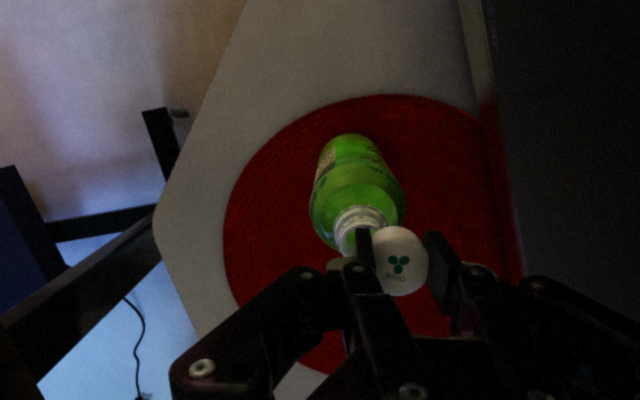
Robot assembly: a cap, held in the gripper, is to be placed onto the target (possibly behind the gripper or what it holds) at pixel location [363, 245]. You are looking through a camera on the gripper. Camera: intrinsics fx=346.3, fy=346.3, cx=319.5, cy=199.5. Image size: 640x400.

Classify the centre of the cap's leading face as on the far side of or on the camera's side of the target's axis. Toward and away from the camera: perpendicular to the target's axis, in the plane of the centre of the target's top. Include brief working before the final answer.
Leading end at (392, 253), target at (363, 245)
Gap along the axis ≈ 8.1 mm
Pushed straight on, it lands at (390, 246)
Its miss has a component of 6.6 px away from the camera
Scale that way ≈ 1.7 px/mm
Offset = 6.6 / 1.7 = 3.9 mm
So: Far side

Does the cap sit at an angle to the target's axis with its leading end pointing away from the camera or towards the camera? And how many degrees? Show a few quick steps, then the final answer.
Leading end at (392, 253)
10 mm back along its center line: (395, 261)
If it were straight, that would be at (395, 263)
The difference has a component of 1.8 px towards the camera
At about 1.85 px/mm, that's 1.8 / 1.85 = 1.0 mm
Its rear end leans asin(1.0 / 10) = 6° that way, so its leading end points away from the camera
So: 6 degrees away

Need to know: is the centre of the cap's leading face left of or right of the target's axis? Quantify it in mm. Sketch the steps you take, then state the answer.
Leading end at (392, 253), target at (363, 245)
Gap along the axis ≈ 8.1 mm
Pushed straight on, it lands at (390, 246)
Its miss has a component of 26.1 px right
Scale that way ≈ 1.9 px/mm
Offset = 26.1 / 1.9 = 13.7 mm
So: 13.7 mm right
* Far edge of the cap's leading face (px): (399, 280)
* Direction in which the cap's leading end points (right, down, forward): [0.05, -0.22, 0.97]
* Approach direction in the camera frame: [0.04, -0.32, 0.95]
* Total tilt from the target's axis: 6 degrees
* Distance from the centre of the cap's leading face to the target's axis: 14.3 mm
